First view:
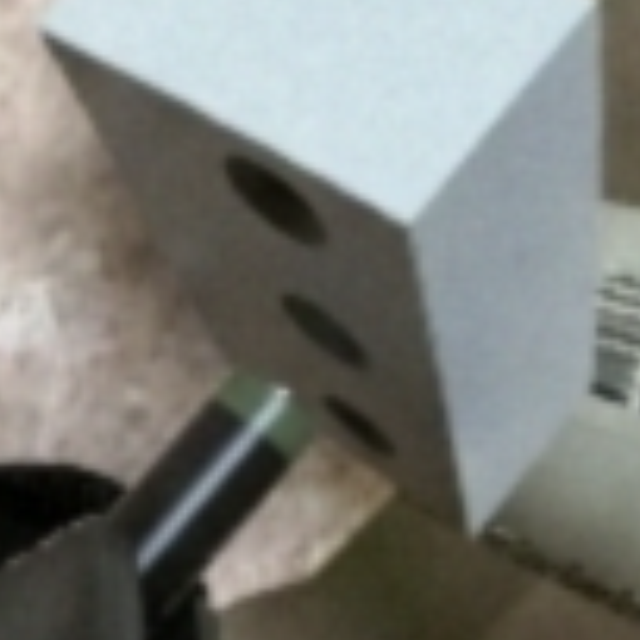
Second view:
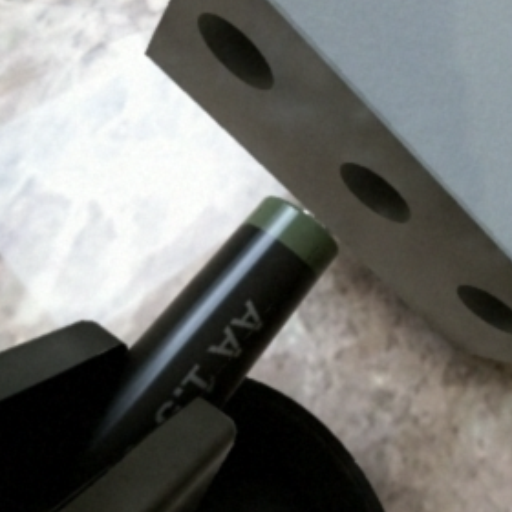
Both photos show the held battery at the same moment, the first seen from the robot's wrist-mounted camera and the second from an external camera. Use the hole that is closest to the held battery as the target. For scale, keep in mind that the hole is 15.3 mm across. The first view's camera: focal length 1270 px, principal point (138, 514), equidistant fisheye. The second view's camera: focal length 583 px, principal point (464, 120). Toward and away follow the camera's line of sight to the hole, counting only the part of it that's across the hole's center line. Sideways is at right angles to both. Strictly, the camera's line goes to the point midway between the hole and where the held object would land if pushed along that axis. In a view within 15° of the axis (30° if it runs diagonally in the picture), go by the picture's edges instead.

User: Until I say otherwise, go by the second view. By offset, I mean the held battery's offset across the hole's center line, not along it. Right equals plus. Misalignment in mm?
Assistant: -5.7 mm
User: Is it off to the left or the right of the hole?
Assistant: left
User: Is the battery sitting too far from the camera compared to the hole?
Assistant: No
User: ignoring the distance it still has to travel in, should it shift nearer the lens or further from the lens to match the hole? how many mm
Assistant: further from the lens, 5.9 mm
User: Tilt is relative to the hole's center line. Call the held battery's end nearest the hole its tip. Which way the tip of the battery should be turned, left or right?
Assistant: It should be turned to the right.
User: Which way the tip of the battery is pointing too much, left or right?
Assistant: It points too much to the left.
